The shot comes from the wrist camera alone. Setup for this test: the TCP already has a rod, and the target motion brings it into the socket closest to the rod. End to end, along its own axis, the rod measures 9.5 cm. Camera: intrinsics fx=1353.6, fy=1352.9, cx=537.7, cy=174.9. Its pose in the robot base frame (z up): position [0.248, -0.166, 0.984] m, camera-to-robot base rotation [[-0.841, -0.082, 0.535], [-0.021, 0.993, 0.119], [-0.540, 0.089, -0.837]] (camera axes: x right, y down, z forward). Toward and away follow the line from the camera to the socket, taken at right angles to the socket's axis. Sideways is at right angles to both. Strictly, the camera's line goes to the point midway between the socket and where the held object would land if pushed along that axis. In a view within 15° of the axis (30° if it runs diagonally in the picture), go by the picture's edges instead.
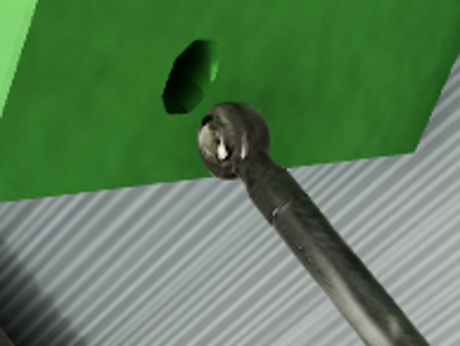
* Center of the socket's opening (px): [191, 77]
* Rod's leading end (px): [212, 115]
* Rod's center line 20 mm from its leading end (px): [302, 227]
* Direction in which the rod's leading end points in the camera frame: [-0.62, -0.67, 0.41]
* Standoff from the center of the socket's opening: 0.62 cm
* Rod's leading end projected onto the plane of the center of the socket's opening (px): [181, 89]

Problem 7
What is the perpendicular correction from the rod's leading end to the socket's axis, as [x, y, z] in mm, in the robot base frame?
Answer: [-0.8, -1.5, -1.0]

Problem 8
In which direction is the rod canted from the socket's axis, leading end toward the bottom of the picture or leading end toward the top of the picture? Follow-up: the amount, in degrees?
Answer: 10 deg up

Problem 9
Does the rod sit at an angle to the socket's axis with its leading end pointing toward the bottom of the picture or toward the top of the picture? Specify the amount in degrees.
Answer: 10 deg up

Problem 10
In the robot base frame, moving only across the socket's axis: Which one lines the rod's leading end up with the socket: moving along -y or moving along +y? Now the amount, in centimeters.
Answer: 0.15 cm -y

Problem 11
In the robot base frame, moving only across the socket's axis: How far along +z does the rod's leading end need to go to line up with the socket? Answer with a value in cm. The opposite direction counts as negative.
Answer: -0.10

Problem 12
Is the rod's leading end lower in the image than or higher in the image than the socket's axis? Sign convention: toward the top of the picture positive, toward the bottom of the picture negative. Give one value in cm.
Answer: -0.20
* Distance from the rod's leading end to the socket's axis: 0.20 cm
